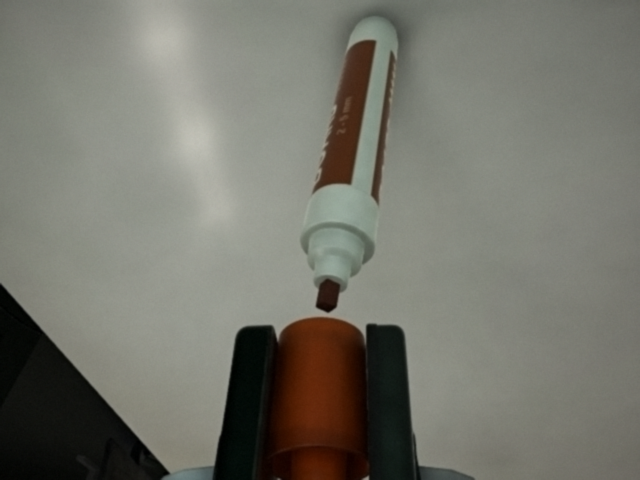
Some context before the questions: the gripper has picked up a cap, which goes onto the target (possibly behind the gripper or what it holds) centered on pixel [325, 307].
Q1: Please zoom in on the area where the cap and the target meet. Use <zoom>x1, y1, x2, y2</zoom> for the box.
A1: <zoom>210, 240, 420, 450</zoom>
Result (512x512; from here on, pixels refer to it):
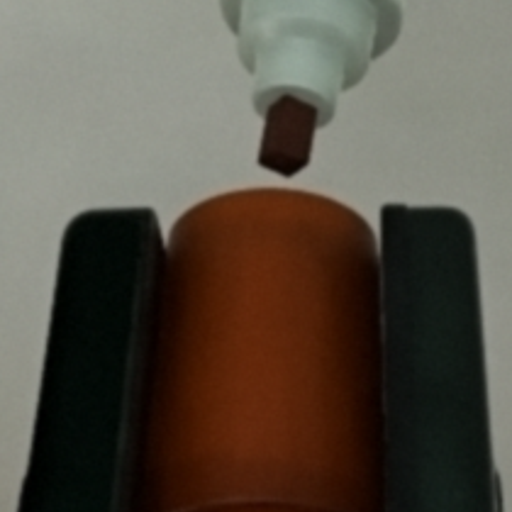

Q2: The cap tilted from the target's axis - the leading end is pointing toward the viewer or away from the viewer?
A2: Away

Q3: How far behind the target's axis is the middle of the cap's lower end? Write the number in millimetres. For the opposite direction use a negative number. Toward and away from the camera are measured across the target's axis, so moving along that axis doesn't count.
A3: 2

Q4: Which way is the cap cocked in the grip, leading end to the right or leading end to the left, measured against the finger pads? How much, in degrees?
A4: Left, 1 degree

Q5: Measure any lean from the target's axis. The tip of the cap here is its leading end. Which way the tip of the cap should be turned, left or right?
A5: It should be turned to the right.

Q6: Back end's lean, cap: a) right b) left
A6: a

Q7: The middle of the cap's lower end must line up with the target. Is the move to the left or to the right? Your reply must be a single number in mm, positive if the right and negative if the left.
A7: 0
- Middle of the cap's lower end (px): (272, 246)
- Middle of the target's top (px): (282, 164)
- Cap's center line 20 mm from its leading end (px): (267, 476)
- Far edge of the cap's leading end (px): (263, 299)
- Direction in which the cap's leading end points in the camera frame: [0.02, -0.73, 0.68]
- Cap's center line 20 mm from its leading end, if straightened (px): (230, 479)
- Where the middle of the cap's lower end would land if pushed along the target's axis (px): (284, 176)
